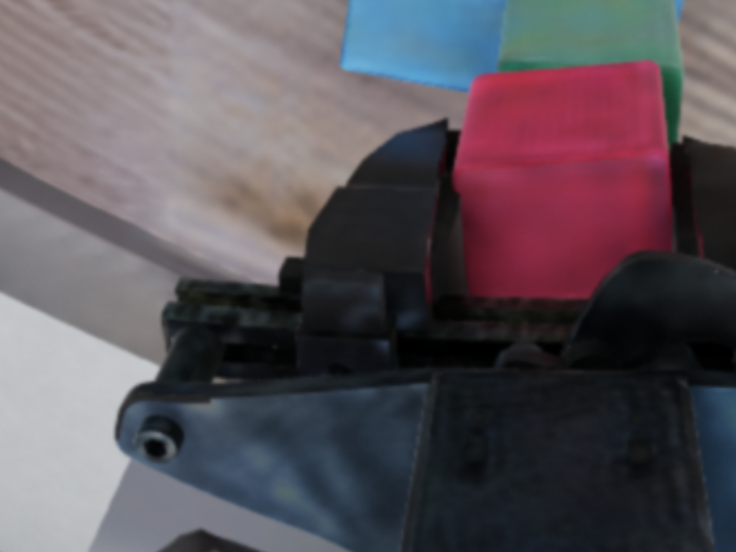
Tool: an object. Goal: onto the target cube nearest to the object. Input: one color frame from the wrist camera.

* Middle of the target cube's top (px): (587, 142)
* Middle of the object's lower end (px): (571, 148)
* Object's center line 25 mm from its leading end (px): (570, 233)
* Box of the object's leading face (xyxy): [468, 56, 669, 232]
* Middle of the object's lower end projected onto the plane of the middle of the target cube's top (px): (571, 142)
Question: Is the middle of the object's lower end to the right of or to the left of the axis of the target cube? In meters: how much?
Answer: Left, 0.0025 m
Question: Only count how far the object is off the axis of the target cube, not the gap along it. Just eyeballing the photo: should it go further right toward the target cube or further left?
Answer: It should go further right.
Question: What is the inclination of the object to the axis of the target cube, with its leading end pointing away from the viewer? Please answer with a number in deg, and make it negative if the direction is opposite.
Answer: +4
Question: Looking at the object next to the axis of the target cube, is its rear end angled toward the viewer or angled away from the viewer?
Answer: Toward
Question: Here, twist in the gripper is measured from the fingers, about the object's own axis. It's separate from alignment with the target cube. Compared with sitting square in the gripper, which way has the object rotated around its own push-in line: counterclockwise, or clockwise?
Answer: It has rotated counterclockwise, by 5 degrees.
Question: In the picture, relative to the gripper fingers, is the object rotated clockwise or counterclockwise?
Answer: It's rotated counterclockwise.
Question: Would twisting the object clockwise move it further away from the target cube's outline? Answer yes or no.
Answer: No
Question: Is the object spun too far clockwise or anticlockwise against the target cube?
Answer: anticlockwise
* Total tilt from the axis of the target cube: 4°
